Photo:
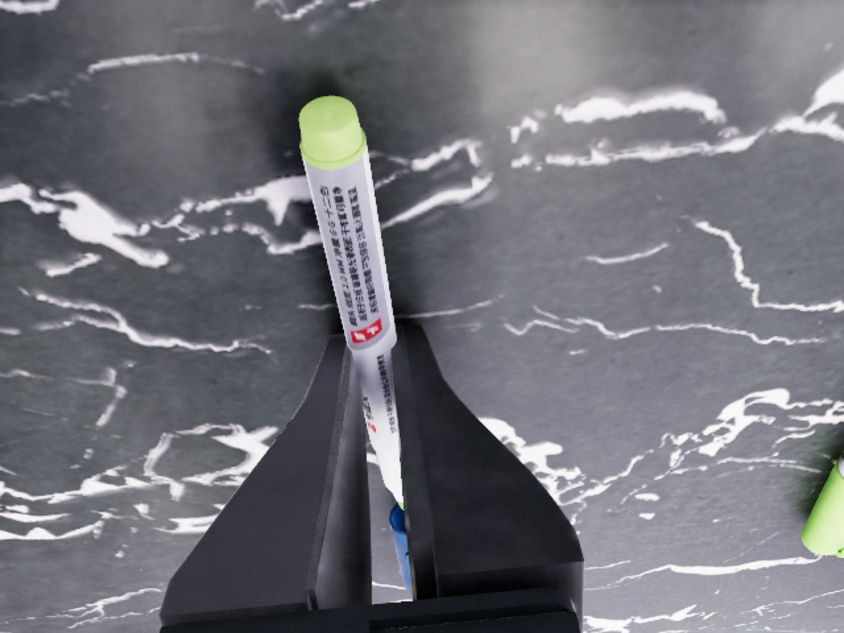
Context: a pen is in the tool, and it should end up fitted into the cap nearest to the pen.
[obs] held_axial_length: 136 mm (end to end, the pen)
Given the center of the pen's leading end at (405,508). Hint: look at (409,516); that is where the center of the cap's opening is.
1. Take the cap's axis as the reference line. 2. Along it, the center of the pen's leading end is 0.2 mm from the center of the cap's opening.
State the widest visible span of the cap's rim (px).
35

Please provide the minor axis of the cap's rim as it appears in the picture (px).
31

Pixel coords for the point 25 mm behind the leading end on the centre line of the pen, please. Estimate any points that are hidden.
(396,462)

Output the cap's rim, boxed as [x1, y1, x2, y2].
[391, 501, 426, 532]

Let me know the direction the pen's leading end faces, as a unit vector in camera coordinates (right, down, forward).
[0.08, 0.61, 0.79]

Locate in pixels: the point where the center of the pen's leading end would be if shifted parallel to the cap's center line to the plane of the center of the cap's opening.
(405,508)

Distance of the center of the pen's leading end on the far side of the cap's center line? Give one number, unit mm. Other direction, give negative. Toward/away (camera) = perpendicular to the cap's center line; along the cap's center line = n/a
3

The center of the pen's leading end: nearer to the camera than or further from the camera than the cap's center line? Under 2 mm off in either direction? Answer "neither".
Further

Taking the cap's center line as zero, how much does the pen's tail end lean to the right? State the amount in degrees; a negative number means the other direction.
1

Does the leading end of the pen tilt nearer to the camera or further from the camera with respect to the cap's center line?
Further

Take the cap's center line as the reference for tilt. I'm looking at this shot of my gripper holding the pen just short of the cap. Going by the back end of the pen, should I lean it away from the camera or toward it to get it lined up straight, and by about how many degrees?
Away from the camera, 2°
